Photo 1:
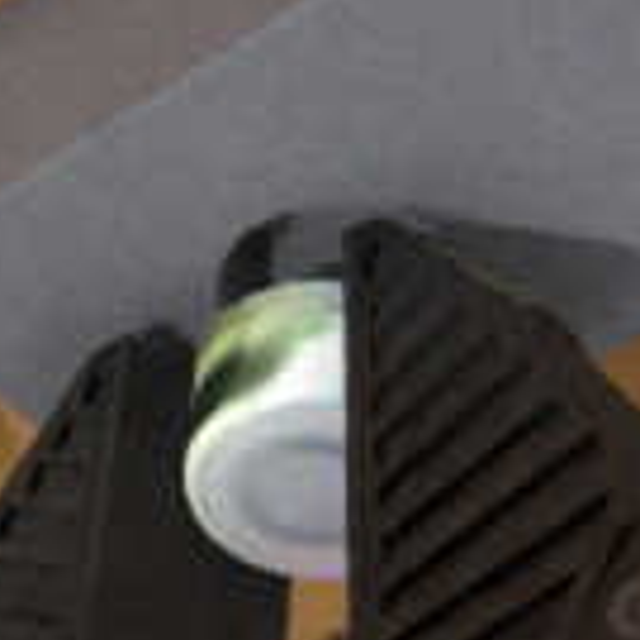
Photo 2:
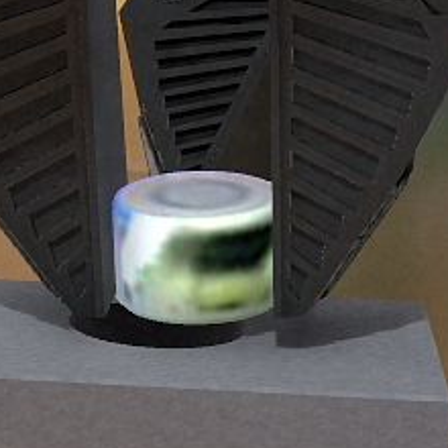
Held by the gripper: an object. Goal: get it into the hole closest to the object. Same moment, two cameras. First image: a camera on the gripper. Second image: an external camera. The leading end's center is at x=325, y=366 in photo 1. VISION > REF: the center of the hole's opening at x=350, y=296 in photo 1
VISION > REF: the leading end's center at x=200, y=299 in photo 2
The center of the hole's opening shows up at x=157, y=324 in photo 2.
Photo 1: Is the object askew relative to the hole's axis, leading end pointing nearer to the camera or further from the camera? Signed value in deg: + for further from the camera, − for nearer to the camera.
6.1
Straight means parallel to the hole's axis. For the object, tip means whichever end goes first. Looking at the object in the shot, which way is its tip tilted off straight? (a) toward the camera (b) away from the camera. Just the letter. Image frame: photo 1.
b
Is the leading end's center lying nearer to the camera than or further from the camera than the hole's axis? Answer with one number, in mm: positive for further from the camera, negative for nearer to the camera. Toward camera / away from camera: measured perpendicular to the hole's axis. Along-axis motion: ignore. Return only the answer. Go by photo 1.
6.4
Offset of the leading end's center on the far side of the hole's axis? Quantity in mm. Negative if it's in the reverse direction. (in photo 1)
6.4
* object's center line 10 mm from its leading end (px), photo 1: x=321, y=450
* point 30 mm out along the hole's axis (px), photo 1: x=335, y=591
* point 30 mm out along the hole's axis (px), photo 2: x=169, y=105
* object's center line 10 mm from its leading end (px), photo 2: x=198, y=228
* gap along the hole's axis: 2.9 mm
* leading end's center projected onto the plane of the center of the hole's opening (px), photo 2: x=199, y=320
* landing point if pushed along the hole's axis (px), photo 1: x=326, y=341
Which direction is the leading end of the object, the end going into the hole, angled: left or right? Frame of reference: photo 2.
right
